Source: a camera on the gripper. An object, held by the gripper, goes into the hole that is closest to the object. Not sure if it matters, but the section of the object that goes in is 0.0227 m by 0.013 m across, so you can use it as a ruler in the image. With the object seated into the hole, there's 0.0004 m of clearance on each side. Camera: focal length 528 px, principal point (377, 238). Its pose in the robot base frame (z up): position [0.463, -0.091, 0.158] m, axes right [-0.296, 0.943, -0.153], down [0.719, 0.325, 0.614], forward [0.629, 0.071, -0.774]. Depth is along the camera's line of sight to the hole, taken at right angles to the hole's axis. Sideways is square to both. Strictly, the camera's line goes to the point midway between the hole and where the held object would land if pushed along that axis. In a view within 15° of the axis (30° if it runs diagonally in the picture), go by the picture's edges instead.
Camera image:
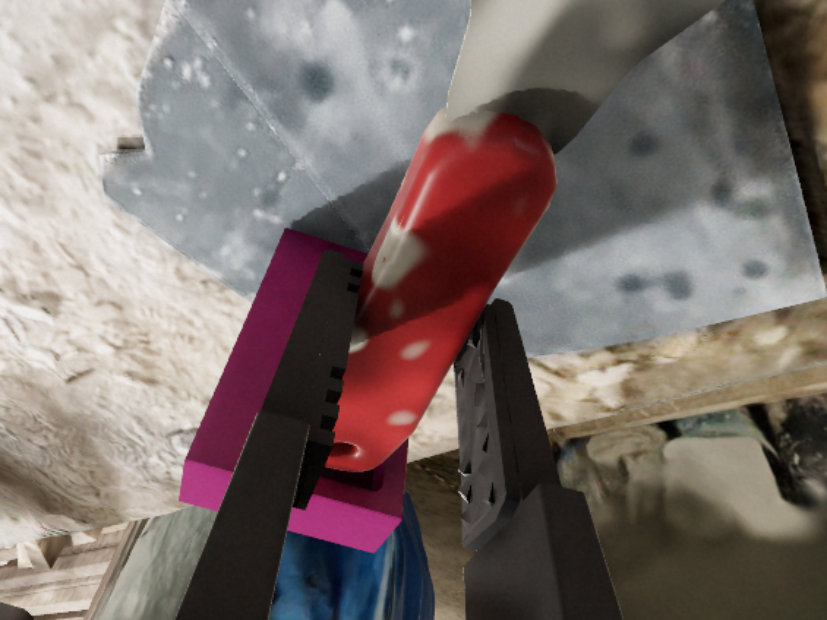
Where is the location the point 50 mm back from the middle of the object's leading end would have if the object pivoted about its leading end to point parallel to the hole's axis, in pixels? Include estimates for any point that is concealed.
(397, 328)
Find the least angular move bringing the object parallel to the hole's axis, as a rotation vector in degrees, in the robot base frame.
[0, -3, -1]
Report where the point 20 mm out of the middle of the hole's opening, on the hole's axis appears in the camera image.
(363, 417)
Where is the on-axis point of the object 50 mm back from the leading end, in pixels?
(393, 338)
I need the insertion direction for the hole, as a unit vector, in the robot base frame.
[1.00, 0.00, 0.00]
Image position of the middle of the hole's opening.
(342, 455)
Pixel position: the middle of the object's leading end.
(335, 446)
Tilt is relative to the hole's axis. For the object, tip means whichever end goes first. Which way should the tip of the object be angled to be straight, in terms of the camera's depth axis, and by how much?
Toward the camera, 3.2°
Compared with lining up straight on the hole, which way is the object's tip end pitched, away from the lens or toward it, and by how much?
Away from the lens, 3.2°
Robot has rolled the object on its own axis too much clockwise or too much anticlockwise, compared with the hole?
anticlockwise
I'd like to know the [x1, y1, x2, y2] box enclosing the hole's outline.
[292, 419, 387, 494]
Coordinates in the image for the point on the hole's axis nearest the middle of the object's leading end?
(344, 451)
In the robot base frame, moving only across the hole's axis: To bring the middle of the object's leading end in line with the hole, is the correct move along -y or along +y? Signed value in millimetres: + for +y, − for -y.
2.5
